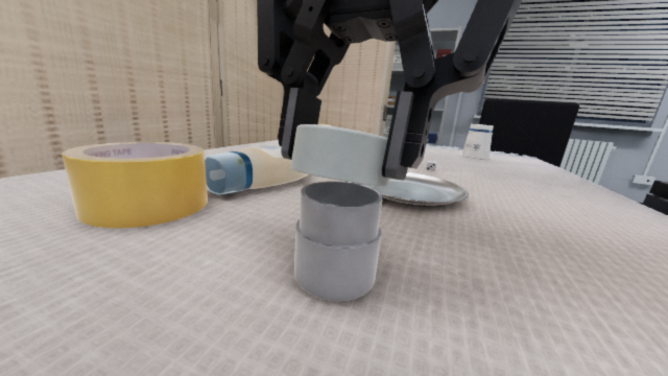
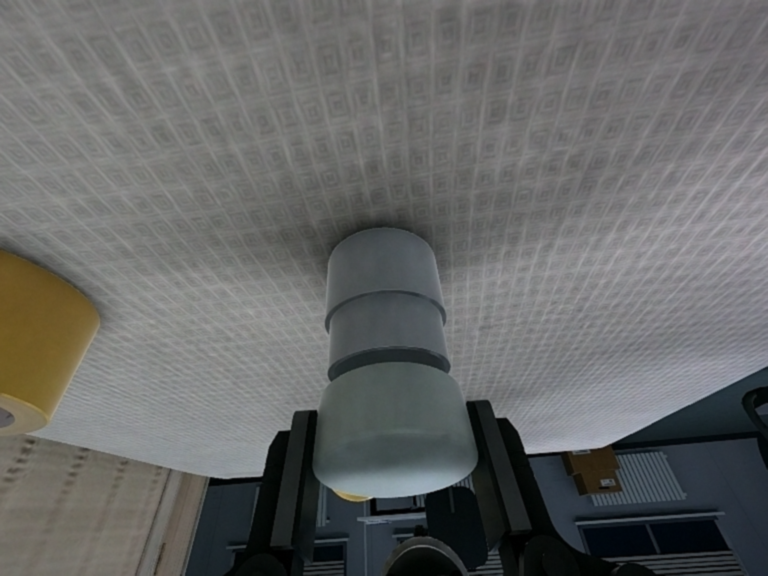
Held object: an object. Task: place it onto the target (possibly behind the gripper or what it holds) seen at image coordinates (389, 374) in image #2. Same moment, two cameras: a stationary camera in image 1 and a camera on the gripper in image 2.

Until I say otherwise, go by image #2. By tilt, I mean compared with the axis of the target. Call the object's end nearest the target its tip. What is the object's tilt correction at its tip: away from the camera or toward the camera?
The tip needs 12° toward the camera.
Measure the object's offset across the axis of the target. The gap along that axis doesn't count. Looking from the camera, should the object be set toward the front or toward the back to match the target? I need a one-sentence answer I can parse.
It should be set toward the front.
